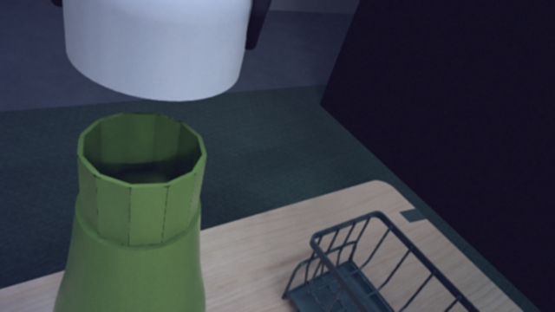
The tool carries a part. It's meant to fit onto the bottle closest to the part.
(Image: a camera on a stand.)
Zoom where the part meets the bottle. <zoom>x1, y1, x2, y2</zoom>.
<zoom>30, 0, 310, 280</zoom>
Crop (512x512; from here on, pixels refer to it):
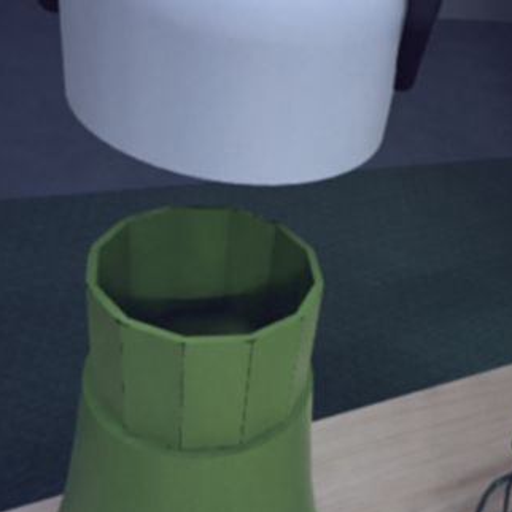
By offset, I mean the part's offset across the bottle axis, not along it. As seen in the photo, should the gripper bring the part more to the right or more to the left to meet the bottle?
It should bring it more to the left.
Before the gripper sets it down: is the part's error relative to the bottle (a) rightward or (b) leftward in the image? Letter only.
a
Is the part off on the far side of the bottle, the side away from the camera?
Yes
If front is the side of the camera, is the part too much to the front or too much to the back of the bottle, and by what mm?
Too much to the back, 1 mm.
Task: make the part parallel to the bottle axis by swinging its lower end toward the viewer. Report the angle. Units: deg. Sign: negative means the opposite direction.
1.2
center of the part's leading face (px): [235, 101]
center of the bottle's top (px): [210, 266]
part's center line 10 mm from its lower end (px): [240, 35]
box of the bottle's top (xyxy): [85, 204, 324, 344]
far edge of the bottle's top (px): [214, 204]
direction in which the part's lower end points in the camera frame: [-0.25, 0.76, 0.61]
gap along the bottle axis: 30 mm
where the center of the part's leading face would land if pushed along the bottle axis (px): [224, 262]
